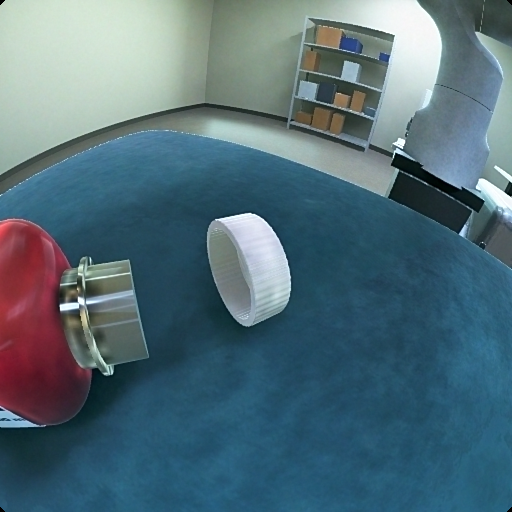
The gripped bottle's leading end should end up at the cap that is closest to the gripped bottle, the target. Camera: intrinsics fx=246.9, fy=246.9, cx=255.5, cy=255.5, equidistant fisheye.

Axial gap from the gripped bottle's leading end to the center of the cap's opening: 33.6 mm
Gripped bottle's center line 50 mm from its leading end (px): [9, 329]
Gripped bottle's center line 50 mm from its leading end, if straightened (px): [16, 346]
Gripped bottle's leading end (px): [137, 308]
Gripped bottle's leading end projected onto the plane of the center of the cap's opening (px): [227, 279]
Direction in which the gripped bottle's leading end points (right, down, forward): [0.87, -0.14, 0.47]
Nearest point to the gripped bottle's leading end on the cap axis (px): [135, 304]

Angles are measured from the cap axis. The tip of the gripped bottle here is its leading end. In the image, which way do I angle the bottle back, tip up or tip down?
Tip up

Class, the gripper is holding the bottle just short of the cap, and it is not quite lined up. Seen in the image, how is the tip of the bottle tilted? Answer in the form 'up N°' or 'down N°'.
down 7.1°

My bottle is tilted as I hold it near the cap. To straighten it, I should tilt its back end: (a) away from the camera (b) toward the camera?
a

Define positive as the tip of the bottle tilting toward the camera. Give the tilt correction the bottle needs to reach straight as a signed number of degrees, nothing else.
2.8
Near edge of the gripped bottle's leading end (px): [136, 310]
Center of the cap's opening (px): [227, 274]

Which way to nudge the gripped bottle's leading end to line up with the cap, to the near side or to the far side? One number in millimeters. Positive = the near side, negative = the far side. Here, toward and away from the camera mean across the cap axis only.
+1.3
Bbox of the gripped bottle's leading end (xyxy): [128, 259, 149, 357]
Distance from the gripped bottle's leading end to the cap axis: 2.0 mm
